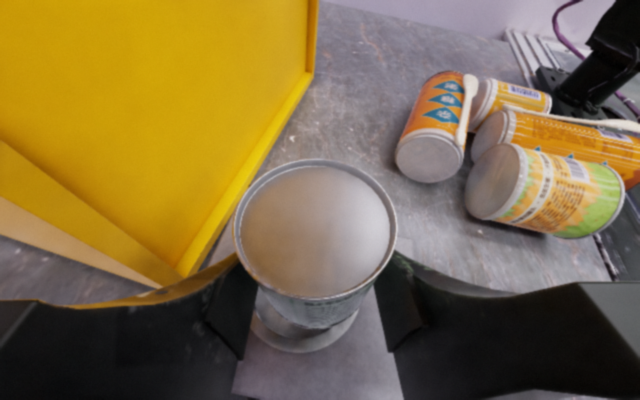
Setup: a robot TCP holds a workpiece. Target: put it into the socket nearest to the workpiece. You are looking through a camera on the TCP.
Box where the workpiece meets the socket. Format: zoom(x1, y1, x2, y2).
zoom(210, 190, 420, 400)
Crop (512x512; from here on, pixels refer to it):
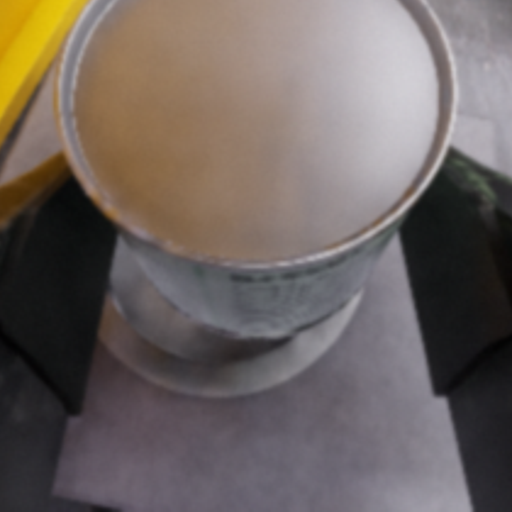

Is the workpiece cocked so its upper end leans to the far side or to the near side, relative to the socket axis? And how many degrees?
Far side, 1°

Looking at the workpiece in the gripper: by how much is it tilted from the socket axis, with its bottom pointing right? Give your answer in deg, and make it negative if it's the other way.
6

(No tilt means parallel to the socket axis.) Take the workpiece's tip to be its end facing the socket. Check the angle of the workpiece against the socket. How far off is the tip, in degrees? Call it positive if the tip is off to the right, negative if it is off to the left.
+6°

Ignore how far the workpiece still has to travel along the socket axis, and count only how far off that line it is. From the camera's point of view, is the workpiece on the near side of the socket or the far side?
The far side.

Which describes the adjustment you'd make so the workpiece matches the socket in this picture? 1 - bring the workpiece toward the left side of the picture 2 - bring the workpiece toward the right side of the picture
1

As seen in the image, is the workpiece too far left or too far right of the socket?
Too far right
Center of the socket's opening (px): (224, 218)
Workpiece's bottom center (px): (259, 196)
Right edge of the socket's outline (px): (346, 243)
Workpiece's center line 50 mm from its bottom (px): (257, 102)
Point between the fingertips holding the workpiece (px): (258, 116)
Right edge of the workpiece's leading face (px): (387, 217)
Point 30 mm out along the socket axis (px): (228, 183)
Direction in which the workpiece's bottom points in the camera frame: [-0.01, 0.60, 0.80]
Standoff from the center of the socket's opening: 18 mm
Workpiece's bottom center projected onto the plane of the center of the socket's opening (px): (253, 216)
